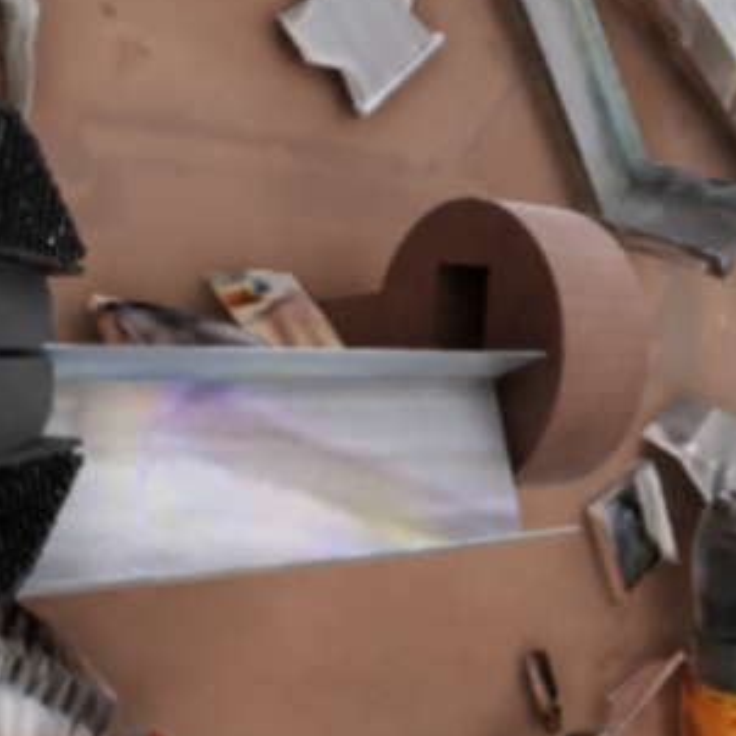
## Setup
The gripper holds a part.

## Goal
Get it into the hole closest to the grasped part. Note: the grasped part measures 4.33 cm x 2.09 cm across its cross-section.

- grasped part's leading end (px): (534, 449)
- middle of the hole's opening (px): (457, 345)
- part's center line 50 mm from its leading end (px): (367, 459)
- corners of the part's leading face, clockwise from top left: (490, 376), (545, 352), (580, 528), (522, 543)
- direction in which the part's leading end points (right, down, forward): [0.81, 0.00, 0.58]
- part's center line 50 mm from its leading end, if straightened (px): (367, 460)
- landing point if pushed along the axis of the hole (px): (539, 449)
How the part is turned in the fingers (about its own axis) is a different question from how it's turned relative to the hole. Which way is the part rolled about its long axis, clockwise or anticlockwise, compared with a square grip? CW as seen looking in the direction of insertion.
anticlockwise
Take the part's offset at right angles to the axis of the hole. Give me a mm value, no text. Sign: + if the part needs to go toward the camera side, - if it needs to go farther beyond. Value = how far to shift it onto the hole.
-30.9
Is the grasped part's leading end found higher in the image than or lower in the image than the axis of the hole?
lower
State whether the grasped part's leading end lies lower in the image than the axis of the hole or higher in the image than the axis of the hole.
lower
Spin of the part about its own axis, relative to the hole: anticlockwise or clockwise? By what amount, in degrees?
anticlockwise, 23 degrees
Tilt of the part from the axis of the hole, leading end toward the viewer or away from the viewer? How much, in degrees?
0 degrees
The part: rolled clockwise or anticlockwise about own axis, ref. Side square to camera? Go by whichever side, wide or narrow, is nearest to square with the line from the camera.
anticlockwise
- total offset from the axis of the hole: 41.1 mm
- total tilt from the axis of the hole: 0 degrees
